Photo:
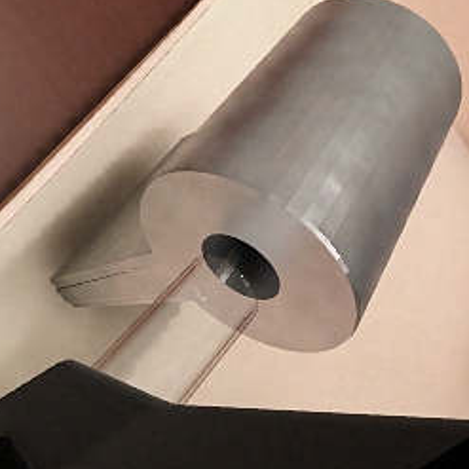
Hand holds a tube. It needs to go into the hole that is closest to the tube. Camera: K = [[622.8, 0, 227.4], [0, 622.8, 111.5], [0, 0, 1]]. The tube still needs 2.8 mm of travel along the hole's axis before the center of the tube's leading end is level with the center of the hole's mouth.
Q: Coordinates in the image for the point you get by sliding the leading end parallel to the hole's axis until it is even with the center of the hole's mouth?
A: (234, 273)
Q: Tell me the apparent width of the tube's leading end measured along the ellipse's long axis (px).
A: 82 px
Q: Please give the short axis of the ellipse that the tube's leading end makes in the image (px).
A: 45 px
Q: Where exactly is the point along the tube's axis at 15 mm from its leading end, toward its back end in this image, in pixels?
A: (158, 362)
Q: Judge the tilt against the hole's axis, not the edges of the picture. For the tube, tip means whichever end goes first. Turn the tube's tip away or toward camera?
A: toward
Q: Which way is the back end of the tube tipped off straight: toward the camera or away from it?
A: The back end is tipped toward the camera.
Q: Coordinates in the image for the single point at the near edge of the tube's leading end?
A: (238, 267)
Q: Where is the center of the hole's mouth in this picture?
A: (239, 267)
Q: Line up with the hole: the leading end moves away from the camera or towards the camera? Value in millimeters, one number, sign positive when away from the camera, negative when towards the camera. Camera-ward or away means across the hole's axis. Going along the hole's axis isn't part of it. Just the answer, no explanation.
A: -2.3
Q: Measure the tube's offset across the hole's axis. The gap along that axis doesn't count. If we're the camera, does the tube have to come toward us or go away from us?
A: toward us
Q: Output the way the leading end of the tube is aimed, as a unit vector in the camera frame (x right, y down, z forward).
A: [0.56, -0.45, 0.70]
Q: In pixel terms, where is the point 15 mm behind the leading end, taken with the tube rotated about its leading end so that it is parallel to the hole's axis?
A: (165, 374)
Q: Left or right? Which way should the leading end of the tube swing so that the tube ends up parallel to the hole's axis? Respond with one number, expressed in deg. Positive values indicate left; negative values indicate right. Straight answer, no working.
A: 6
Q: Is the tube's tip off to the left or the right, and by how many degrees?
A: The right, 6°
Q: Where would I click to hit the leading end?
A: (224, 287)
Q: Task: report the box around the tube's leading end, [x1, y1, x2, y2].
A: [192, 254, 258, 320]
